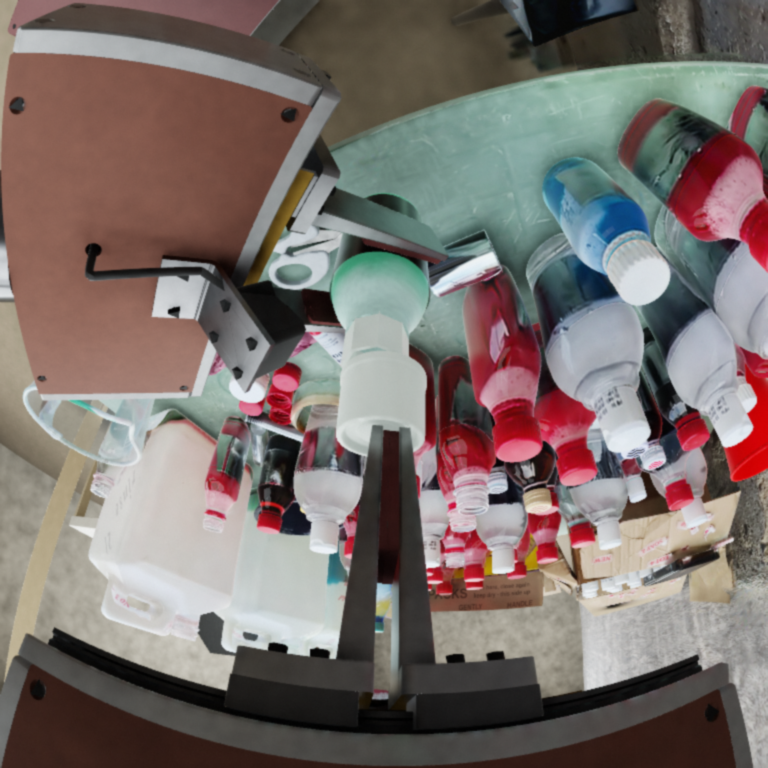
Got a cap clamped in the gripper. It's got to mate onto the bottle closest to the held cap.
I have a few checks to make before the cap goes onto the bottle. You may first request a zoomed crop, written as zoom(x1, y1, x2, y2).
zoom(320, 290, 480, 450)
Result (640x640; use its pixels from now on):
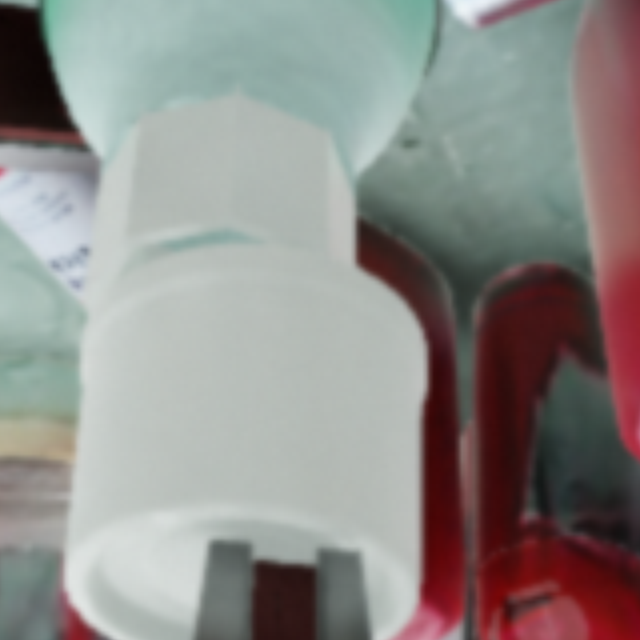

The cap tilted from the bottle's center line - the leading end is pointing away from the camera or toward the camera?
Toward

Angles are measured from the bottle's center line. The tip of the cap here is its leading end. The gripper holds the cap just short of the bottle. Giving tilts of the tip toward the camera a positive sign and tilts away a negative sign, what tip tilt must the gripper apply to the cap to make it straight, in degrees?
-3°

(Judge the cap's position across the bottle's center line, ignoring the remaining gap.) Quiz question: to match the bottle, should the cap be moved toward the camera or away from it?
Away from it

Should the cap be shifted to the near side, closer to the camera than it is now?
No
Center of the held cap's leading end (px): (255, 345)
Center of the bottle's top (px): (219, 314)
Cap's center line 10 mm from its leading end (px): (250, 437)
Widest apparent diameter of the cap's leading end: 342 px
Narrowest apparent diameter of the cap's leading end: 208 px
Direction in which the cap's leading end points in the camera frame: [0.04, -0.81, 0.59]
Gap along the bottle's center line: 0.53 cm
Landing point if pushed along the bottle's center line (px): (257, 302)
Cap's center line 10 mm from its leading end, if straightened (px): (251, 433)
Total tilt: 3°
